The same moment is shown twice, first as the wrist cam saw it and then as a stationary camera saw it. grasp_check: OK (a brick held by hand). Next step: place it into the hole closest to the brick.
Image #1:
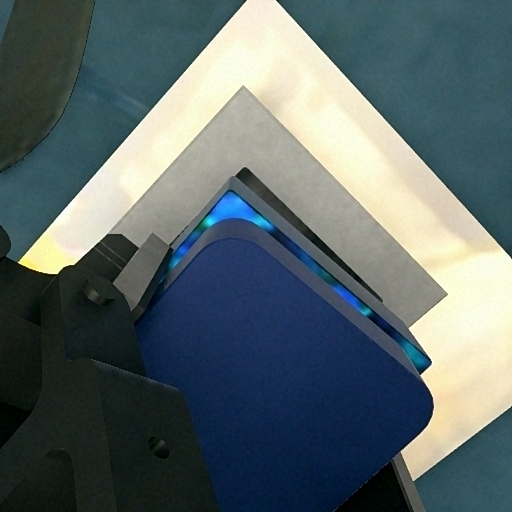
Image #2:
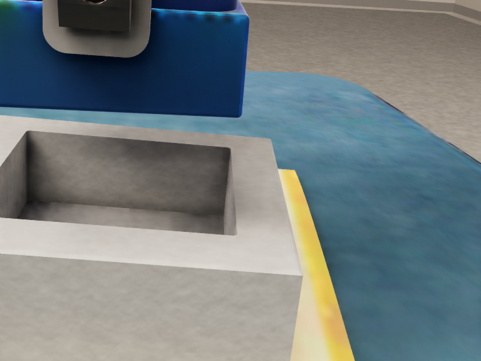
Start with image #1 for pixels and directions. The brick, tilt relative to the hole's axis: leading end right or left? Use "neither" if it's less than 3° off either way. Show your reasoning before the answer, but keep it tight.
Leading end at (245, 333)
30 mm back along its center line: (245, 391)
If it were straight, that would be at (244, 395)
The difference has a component of 1.2 px right
At about 4.47 px/mm, that's 1.2 / 4.47 = 0.3 mm
Its rear end leans asin(0.3 / 30) = 1° that way, so its leading end points left
Final answer: neither
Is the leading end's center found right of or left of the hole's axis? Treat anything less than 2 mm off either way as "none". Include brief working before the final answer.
Leading end at (245, 333), hole at (247, 303)
Gap along the axis ≈ 29.2 mm
Pushed straight in, it lands at (246, 293)
Its miss has a component of 1.3 px left
Scale that way ≈ 2.96 px/mm
Offset = 1.3 / 2.96 = 0.4 mm
Final answer: none
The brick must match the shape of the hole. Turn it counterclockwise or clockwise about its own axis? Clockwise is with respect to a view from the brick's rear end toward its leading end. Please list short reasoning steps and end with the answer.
Across its leading end, its midline runs from (156, 263) to (327, 397)
Matched to the hole, that would run from (160, 258) to (323, 401)
So it's rolled about 3° counterclockwise
Final answer: Clockwise
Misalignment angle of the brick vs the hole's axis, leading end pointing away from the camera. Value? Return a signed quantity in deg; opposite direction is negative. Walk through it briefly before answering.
If it were straight, the brick would be seen about 27° from end-on
It's seen about 25° from end-on
Its rear end leans 27 - 25 = 2° toward the camera, so its leading end points away from the camera
Final answer: 2
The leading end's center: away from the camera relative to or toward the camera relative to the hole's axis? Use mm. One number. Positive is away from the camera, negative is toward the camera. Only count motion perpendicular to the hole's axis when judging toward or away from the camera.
-3.6
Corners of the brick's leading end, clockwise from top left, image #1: (232, 173), (404, 322), (256, 466), (86, 344)
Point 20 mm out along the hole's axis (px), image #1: (247, 330)
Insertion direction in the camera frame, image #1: [-0.01, -0.31, 0.95]
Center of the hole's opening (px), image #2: (118, 176)
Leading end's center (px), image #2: (112, 77)
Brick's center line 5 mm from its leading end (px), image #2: (113, 58)
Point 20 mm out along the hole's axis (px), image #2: (121, 108)
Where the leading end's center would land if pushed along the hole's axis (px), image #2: (108, 179)
